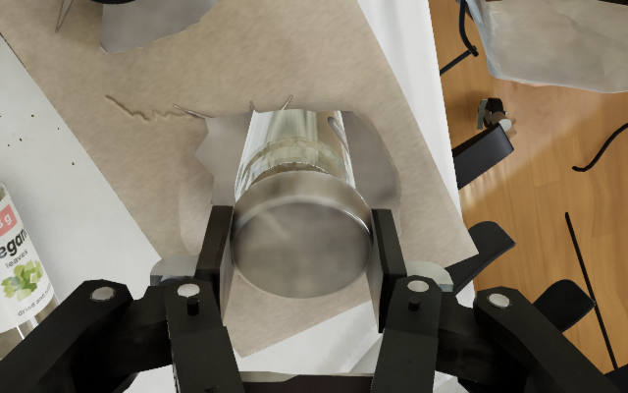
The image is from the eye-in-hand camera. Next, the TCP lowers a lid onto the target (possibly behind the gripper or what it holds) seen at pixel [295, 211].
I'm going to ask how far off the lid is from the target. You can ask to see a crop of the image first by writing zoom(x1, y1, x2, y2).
zoom(180, 130, 400, 350)
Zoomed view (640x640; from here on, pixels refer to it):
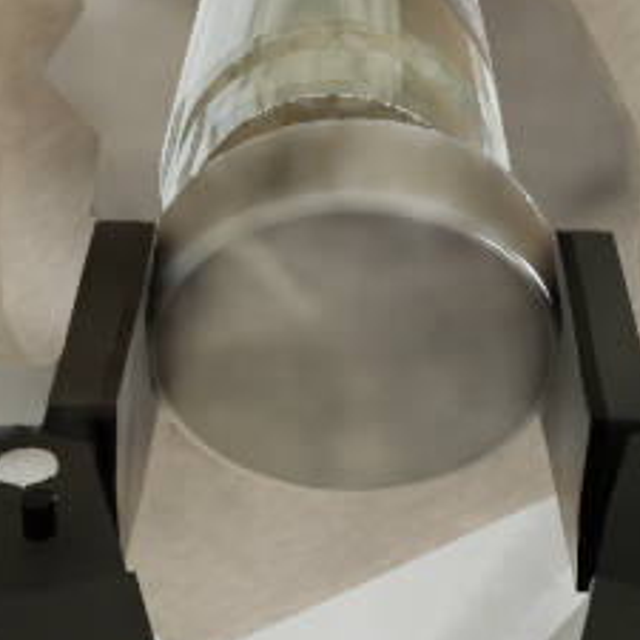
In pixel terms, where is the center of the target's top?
(334, 238)
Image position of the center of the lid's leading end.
(353, 276)
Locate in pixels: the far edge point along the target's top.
(332, 383)
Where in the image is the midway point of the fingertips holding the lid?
(351, 284)
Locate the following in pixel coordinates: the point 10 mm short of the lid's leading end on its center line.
(353, 341)
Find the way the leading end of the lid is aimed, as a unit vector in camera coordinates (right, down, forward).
[-0.01, -0.65, 0.76]
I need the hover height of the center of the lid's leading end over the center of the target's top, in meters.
0.010 m
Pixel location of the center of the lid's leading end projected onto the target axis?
(333, 280)
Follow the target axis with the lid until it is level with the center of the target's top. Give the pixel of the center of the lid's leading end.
(353, 235)
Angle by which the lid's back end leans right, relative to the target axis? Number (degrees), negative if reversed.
0
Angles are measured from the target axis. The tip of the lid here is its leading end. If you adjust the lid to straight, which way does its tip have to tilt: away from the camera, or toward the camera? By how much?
Away from the camera, 15 degrees
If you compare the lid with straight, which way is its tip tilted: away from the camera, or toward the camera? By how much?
Toward the camera, 15 degrees
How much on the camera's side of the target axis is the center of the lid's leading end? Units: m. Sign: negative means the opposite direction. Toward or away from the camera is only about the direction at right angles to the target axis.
0.000
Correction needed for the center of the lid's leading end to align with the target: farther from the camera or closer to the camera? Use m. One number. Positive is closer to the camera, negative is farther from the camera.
0.000
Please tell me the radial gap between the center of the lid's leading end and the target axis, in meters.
0.002 m
